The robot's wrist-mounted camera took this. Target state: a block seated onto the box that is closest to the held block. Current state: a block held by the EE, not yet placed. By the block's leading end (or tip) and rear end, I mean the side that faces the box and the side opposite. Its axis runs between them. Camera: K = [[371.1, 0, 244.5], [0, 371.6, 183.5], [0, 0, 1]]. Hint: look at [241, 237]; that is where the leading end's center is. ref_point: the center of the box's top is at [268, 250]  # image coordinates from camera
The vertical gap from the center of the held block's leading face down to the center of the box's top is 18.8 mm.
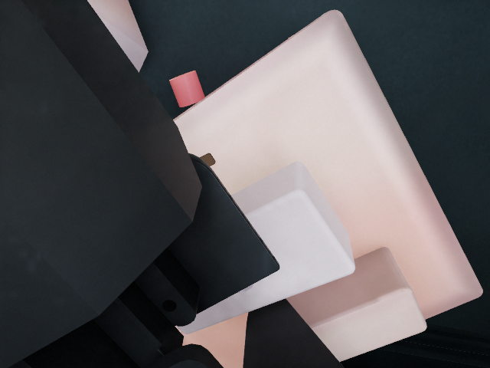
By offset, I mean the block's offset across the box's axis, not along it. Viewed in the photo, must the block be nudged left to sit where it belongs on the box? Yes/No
No
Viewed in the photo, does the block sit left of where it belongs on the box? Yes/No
Yes
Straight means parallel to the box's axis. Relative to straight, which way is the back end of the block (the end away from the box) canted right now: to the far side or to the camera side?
Far side
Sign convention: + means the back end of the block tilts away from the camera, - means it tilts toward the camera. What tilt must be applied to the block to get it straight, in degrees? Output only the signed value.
-8.8
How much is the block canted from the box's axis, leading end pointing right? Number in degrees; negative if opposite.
1.7
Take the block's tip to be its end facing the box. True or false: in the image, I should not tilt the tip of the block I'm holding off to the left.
False
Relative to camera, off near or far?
Near
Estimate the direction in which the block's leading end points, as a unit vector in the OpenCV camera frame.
[0.10, -0.51, 0.85]
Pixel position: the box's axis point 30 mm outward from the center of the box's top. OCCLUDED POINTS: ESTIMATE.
[268, 291]
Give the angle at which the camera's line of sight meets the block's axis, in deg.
39.6°
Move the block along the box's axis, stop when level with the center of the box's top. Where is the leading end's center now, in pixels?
[244, 216]
